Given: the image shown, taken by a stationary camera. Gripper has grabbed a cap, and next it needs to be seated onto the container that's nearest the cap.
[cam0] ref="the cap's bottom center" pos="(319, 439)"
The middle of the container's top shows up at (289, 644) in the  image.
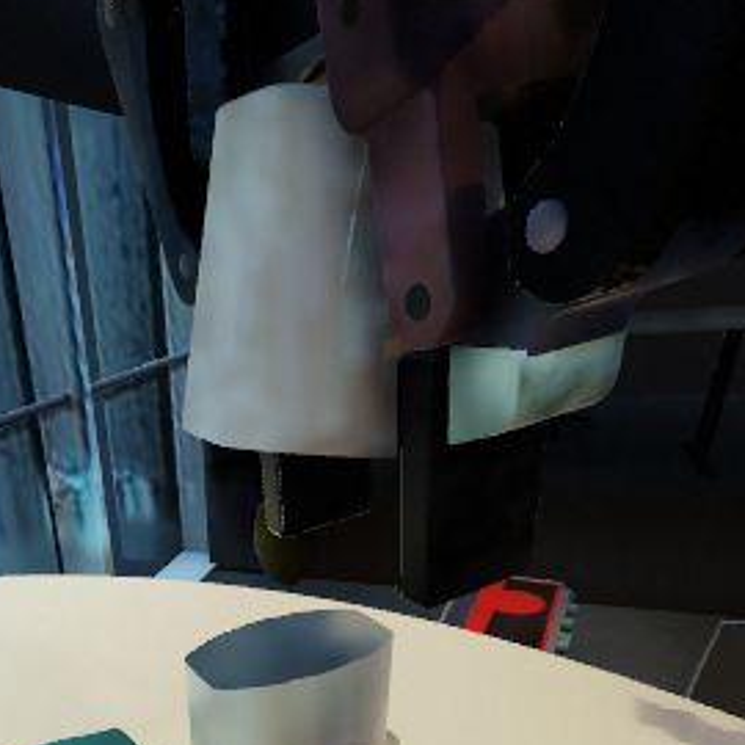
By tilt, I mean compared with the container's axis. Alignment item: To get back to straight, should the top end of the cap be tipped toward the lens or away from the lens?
The top end should be tipped 4.3° toward the lens.

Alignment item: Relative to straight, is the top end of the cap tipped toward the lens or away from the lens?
The top end is tipped 4.3° away from the lens.

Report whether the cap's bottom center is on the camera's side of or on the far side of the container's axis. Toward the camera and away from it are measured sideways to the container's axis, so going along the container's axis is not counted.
Far side

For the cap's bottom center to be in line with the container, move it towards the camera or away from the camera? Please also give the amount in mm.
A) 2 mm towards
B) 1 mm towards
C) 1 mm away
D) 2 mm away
A

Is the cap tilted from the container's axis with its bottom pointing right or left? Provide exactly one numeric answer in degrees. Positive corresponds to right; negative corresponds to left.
-10.5

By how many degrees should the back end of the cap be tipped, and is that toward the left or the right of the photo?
10.5°, toward the left.

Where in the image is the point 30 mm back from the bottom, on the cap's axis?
(359, 231)

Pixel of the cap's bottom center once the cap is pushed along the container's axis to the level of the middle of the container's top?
(317, 639)
